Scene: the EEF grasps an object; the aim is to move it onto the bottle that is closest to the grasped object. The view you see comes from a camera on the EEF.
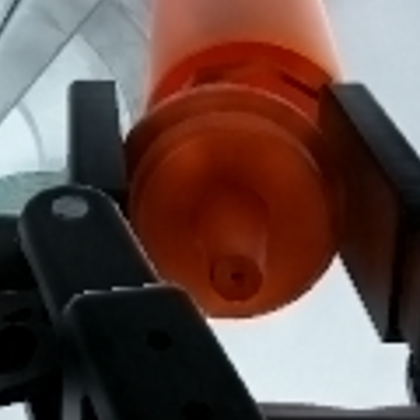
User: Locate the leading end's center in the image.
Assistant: (224, 195)
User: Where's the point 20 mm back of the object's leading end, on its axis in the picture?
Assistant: (240, 243)
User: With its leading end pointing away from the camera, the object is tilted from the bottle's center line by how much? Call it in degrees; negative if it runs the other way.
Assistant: 13.3
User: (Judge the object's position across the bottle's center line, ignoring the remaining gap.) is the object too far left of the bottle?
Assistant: yes
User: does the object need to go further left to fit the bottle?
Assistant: no
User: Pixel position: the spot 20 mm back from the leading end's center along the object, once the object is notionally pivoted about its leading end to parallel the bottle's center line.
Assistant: (238, 276)
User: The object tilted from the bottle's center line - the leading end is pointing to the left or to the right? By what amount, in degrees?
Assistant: 3.3° left
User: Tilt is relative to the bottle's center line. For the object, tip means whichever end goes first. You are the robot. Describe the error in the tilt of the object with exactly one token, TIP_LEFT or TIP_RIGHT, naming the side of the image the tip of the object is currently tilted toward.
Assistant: TIP_LEFT
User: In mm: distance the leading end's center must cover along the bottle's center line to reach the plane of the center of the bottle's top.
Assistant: 14.5 mm
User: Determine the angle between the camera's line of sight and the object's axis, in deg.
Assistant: 18.7
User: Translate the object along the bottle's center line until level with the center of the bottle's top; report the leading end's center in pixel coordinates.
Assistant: (216, 148)
